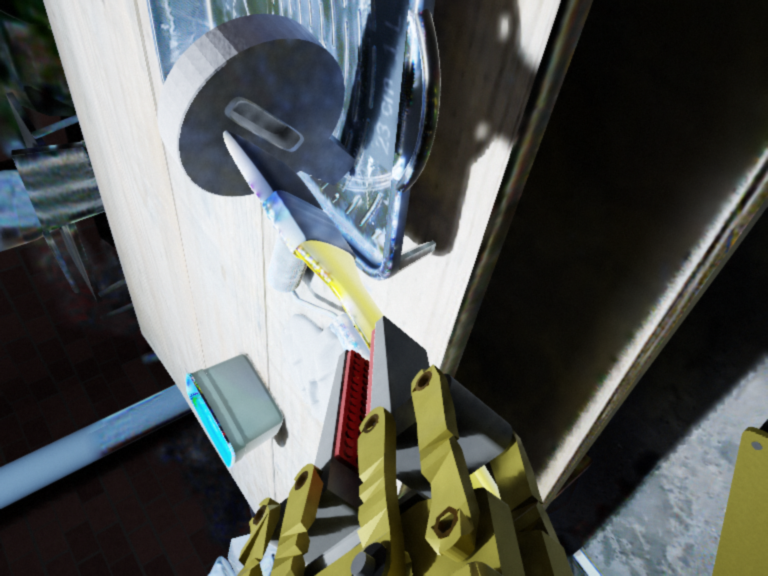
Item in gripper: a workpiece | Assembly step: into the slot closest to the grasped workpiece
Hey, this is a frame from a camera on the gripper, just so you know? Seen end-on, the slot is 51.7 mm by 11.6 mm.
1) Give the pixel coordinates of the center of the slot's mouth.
(267, 126)
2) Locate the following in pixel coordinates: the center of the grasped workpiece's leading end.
(257, 151)
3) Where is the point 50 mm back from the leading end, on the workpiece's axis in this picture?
(307, 227)
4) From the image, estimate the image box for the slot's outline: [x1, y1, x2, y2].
[230, 100, 299, 148]
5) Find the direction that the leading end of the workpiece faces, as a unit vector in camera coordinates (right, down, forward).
[-0.53, -0.77, 0.35]
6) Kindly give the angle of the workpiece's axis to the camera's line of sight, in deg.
51°
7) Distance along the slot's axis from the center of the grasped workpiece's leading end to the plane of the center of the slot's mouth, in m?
0.0148 m
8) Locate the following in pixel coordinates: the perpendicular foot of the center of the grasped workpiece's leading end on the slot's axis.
(282, 145)
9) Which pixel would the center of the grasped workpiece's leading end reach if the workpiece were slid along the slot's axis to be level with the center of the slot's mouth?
(242, 131)
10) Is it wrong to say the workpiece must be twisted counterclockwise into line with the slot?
No
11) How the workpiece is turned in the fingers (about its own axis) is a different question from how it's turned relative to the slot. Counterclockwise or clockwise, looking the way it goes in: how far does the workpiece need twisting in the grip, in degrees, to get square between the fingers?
counterclockwise, 7 degrees
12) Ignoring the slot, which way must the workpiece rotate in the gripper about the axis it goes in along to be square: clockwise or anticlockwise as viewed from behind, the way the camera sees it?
anticlockwise
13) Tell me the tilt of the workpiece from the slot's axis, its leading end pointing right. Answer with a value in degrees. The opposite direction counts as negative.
4
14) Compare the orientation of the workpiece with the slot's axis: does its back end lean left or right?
Left
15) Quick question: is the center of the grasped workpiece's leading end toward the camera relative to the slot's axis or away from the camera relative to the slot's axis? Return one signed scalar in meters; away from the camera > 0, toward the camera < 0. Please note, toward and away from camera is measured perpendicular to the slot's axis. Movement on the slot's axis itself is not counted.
-0.0086
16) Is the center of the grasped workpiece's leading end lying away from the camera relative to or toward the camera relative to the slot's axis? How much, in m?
Toward, 0.0086 m
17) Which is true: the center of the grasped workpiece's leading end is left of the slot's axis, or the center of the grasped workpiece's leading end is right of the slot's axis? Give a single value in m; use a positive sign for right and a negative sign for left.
-0.0114
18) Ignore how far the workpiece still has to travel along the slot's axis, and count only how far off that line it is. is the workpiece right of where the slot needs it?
no
